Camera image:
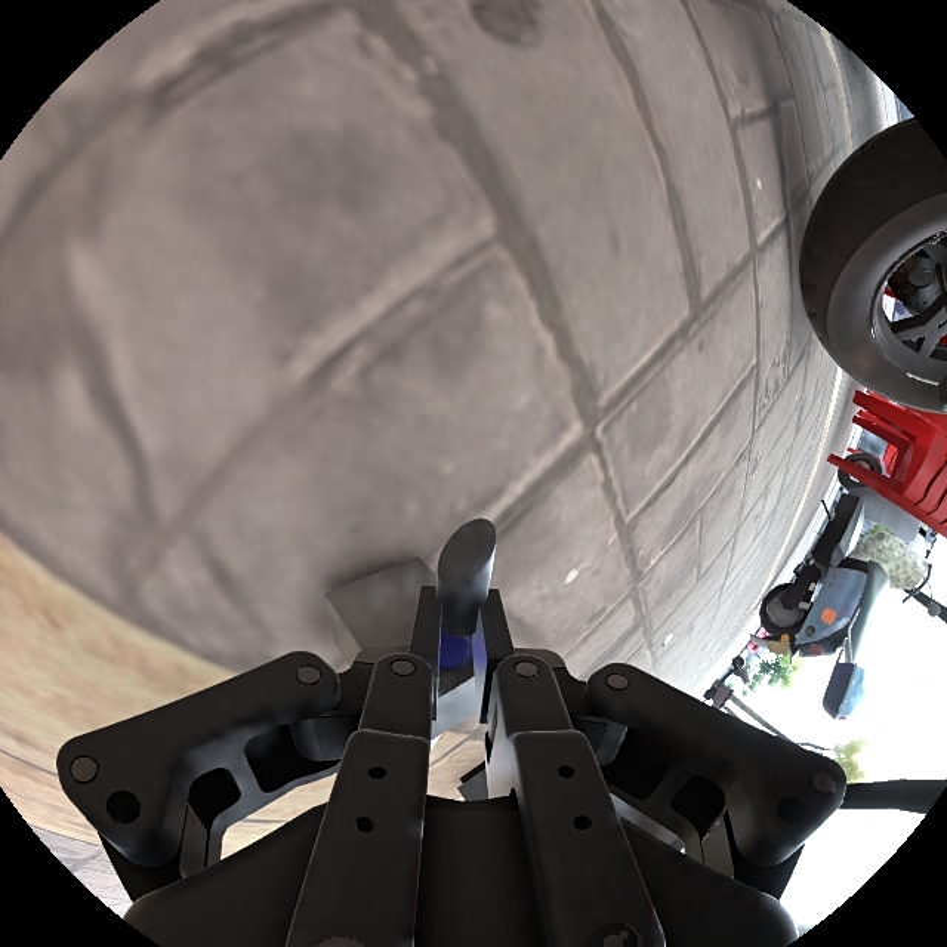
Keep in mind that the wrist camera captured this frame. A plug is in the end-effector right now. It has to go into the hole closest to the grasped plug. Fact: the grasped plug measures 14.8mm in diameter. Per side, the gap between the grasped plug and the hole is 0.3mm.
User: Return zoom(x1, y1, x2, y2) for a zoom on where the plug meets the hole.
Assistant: zoom(340, 500, 540, 700)
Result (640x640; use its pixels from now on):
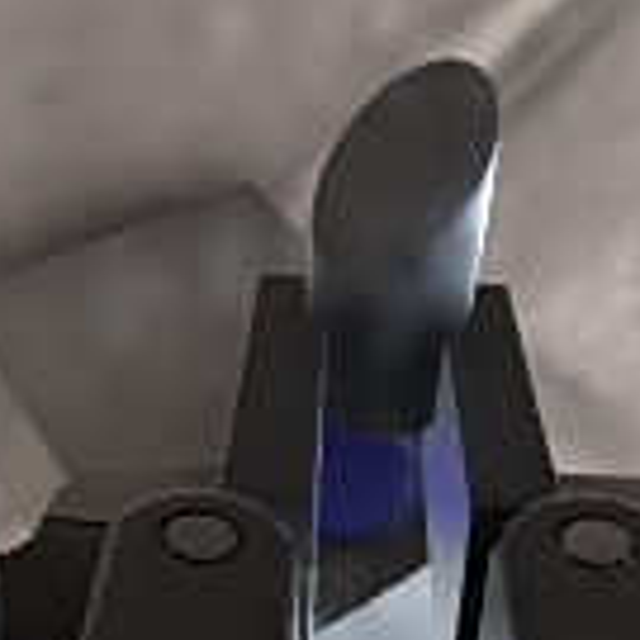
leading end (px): [378, 392]
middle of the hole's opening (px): [338, 474]
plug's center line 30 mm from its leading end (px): [402, 157]
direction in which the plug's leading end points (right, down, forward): [-0.09, 0.88, 0.47]
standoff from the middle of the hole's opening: 12.1 mm
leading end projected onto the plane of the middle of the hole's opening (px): [369, 464]
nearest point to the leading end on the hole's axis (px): [344, 402]

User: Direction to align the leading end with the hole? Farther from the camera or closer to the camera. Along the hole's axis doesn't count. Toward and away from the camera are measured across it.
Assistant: closer

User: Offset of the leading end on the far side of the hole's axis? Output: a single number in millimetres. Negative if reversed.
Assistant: +1.7
